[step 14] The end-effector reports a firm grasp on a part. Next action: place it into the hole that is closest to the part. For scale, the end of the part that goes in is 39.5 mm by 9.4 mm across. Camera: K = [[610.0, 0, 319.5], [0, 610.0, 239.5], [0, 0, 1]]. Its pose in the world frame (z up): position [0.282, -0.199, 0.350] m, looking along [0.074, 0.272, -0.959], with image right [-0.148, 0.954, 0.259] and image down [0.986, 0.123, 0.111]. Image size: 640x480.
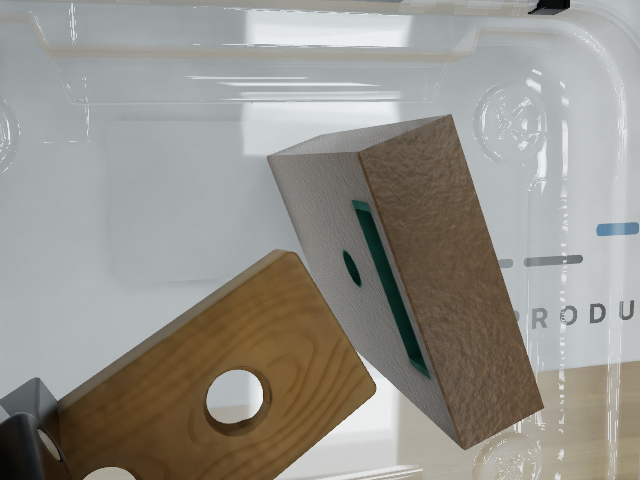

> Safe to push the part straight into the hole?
Not yet. Tilt the part's tail end 12° toward the top of the picture and 5° away from the viewer, pivoting on its leading end. Move the part 3.3 mm away from the viewer. Then push it straight in.
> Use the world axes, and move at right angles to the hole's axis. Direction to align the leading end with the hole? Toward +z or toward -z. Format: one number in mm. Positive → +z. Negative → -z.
-3.2
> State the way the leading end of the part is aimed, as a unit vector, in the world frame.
[-0.64, 0.75, -0.15]
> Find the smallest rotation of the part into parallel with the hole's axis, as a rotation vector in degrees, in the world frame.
[8, 4, -10]
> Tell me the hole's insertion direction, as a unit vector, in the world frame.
[-0.50, 0.86, 0.00]
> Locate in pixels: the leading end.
(330, 318)
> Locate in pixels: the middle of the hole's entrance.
(390, 289)
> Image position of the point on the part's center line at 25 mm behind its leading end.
(240, 387)
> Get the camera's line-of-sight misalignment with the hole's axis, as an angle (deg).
74
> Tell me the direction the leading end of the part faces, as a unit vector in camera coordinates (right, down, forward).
[0.77, -0.55, 0.30]
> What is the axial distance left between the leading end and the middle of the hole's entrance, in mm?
16.6
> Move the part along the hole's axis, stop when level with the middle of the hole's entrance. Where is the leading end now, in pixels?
(394, 288)
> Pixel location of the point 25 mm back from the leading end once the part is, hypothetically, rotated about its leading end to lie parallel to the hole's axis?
(228, 365)
